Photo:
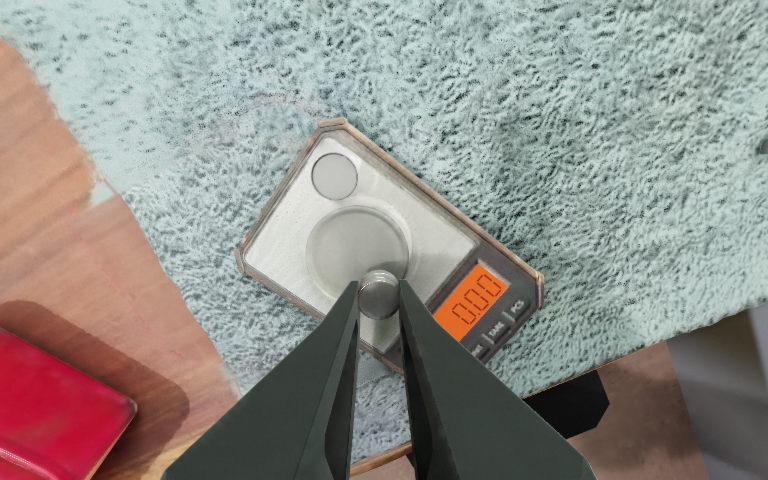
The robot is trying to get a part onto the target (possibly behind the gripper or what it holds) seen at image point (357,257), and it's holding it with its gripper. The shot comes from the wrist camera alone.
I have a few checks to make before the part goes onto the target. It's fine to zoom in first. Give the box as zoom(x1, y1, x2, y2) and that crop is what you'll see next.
zoom(260, 150, 540, 430)
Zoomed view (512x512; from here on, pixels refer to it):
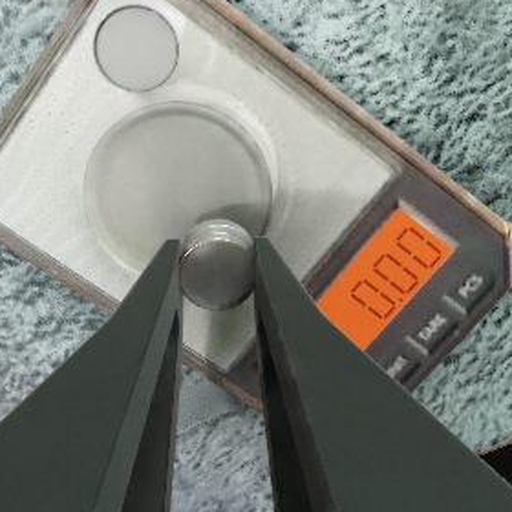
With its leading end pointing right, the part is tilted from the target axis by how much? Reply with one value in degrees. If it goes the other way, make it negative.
-1
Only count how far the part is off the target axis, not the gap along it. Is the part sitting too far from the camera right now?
Yes
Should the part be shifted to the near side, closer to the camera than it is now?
Yes
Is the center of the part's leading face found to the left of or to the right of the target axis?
right
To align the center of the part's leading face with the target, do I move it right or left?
left
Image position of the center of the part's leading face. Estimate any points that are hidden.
[217, 252]
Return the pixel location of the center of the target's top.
[177, 197]
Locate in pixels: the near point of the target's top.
[190, 102]
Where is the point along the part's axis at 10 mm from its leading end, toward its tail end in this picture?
[217, 274]
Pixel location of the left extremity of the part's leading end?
[180, 247]
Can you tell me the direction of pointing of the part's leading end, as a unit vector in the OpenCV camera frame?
[-0.01, -0.28, 0.96]
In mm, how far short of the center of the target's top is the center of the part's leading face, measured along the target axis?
9 mm
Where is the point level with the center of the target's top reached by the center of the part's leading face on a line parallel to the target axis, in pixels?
[218, 238]
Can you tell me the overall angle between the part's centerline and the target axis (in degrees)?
4
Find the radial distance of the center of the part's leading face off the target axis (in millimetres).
14
